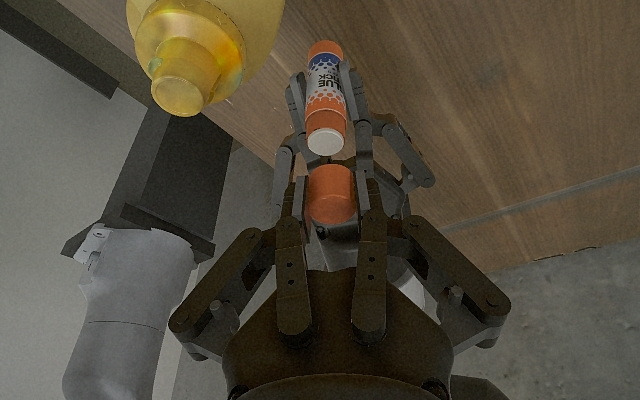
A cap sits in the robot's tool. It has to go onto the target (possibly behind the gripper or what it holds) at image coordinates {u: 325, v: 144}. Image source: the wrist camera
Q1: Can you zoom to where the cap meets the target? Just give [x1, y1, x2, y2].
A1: [290, 110, 420, 240]
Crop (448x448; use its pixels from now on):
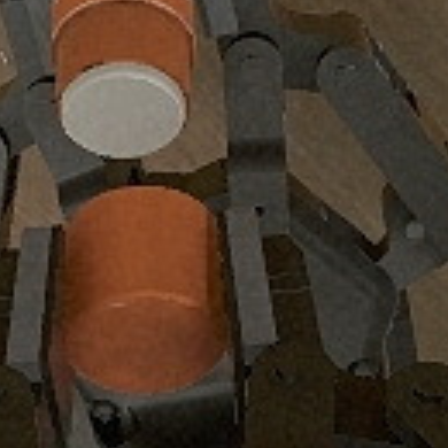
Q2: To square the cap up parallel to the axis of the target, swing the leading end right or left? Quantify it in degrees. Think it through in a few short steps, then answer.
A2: Leading end at (142, 239)
20 mm back along its center line: (145, 328)
If it were straight, that would be at (144, 333)
The difference has a component of 0.7 px right
At about 5.99 px/mm, that's 0.7 / 5.99 = 0.1 mm
Its rear end leans asin(0.1 / 20) = 0° that way
=> 0°
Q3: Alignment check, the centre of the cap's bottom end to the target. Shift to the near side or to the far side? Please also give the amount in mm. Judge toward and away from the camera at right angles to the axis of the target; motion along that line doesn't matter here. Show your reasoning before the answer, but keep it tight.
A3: Leading end at (142, 239), target at (123, 119)
Gap along the axis ≈ 21.4 mm
Pushed straight on, it lands at (140, 150)
Its miss has a component of 31.3 px to the far side
Scale that way ≈ 3.77 px/mm
Offset = 31.3 / 3.77 = 8.3 mm
=> 8.3 mm to the near side
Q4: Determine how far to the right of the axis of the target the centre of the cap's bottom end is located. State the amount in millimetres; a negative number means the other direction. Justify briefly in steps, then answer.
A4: Leading end at (142, 239), target at (123, 119)
Gap along the axis ≈ 21.4 mm
Pushed straight on, it lands at (140, 150)
Its miss has a component of 15.6 px right
Scale that way ≈ 5.42 px/mm
Offset = 15.6 / 5.42 = 2.9 mm
=> 2.9
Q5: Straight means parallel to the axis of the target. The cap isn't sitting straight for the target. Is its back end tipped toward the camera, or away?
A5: Toward
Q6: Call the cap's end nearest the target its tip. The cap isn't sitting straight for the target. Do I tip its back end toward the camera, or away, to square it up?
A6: Away
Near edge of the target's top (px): (122, 73)
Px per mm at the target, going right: 5.5
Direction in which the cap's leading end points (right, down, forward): [0.00, -0.78, 0.63]
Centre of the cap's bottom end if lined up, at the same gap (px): (125, 210)
